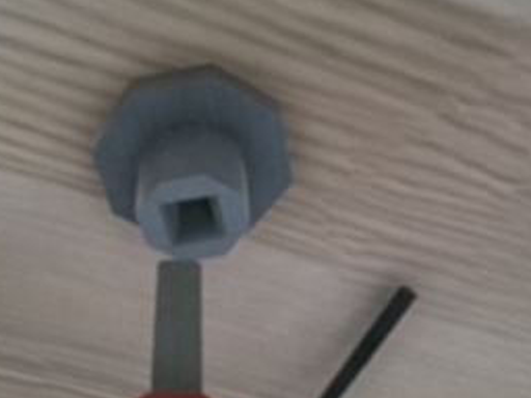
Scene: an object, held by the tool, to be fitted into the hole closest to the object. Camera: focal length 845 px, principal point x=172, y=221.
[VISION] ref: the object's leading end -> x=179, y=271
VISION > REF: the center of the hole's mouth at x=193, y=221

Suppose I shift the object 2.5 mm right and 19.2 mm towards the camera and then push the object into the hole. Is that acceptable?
No. That move goes the wrong way. Turn the object 12° counterclockwise, as seen from its tail end. Shift the object 2.5 mm right and 19.2 mm away from the camera. Then guide it straight in.
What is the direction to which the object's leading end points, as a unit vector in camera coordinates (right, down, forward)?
[0.02, -0.63, 0.78]
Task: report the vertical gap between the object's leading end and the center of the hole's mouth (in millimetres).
37.4 mm
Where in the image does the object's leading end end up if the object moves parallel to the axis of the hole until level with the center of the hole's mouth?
x=182, y=149
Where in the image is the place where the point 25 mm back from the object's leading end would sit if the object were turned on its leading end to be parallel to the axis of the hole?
x=177, y=383
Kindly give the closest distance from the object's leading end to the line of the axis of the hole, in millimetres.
19.4 mm
